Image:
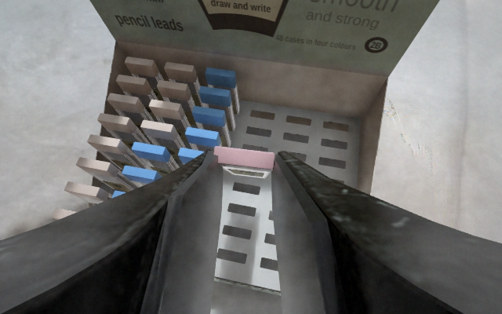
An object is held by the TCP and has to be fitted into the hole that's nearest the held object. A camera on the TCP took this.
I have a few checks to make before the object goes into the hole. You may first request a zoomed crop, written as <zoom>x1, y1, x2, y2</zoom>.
<zoom>180, 90, 340, 250</zoom>
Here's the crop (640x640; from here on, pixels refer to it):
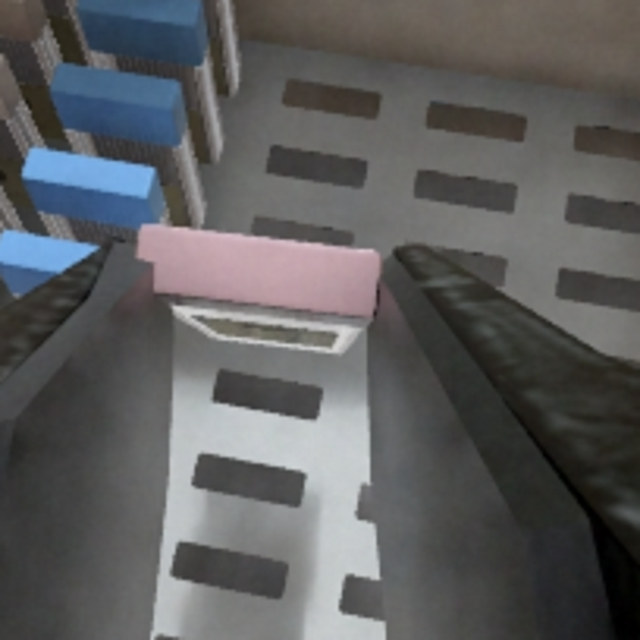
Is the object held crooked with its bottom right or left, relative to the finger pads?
right
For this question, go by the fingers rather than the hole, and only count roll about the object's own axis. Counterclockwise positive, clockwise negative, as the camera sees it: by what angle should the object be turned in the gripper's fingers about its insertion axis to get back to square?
7°
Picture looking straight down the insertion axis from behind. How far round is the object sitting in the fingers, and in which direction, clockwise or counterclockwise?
7° clockwise
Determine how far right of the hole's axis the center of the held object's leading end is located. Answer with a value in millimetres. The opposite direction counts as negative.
3
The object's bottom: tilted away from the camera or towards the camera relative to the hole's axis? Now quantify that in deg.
17 degrees away
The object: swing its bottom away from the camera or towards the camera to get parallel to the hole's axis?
towards
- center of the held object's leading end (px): (280, 327)
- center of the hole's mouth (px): (267, 394)
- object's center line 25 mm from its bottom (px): (275, 315)
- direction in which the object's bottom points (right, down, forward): [0.02, 0.11, 0.99]
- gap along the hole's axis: 31 mm
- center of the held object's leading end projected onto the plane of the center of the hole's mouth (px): (288, 396)
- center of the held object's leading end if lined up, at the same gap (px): (255, 325)
